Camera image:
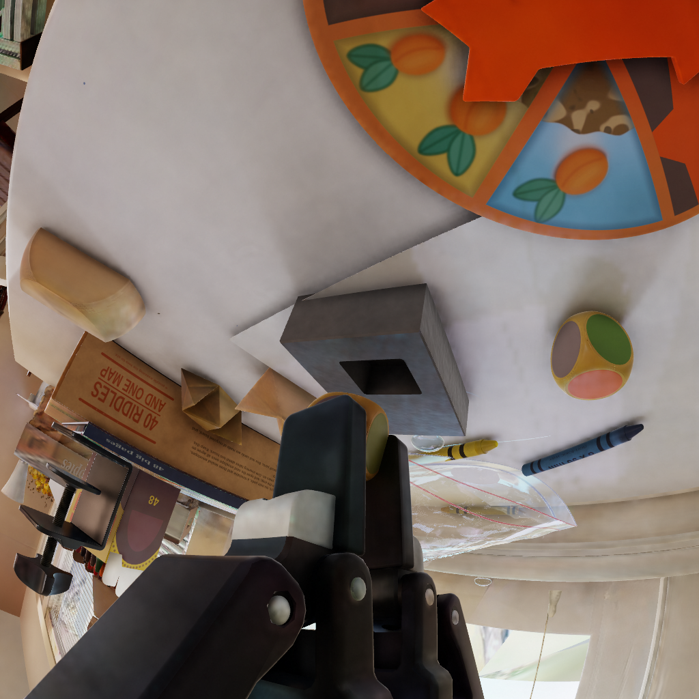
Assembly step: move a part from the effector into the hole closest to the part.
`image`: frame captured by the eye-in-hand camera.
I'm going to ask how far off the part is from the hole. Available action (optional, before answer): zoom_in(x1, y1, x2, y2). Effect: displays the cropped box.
zoom_in(240, 250, 450, 460)
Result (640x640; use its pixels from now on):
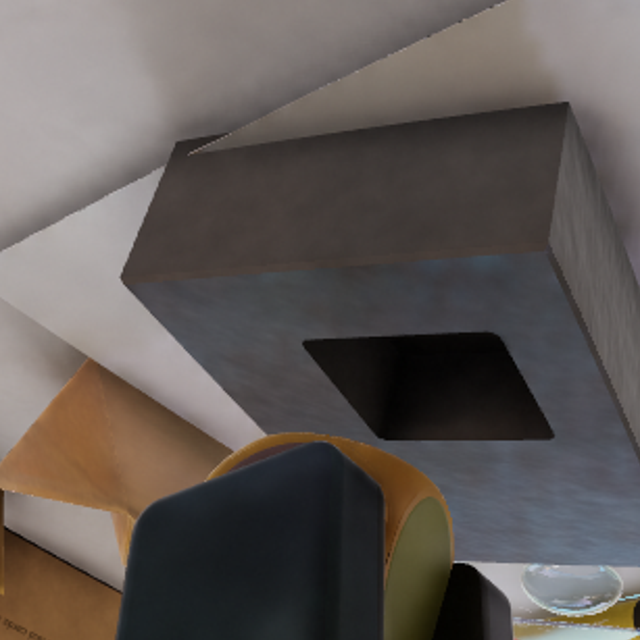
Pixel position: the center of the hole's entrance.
(432, 392)
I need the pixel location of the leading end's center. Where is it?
(350, 480)
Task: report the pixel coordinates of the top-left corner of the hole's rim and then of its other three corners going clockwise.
(297, 340), (497, 330), (557, 439), (379, 440)
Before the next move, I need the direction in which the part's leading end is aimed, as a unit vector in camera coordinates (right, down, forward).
[0.29, -0.81, 0.52]
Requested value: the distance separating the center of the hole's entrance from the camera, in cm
11.4 cm
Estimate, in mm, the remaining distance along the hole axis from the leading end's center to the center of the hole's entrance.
14 mm
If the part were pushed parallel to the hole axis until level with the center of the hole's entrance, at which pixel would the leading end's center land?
(381, 357)
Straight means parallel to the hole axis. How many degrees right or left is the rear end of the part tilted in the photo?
4° left.
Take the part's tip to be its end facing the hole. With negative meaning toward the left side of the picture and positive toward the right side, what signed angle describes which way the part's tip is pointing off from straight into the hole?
+4°
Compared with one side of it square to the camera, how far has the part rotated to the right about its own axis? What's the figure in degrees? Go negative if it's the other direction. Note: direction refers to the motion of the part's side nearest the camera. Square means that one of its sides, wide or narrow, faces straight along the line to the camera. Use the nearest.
-26
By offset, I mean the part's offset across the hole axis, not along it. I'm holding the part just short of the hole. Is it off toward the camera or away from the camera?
It's off toward the camera.
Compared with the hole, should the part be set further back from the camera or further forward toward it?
Further back
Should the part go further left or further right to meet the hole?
right
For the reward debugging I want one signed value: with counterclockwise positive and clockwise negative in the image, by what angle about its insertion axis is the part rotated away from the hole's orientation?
-6°
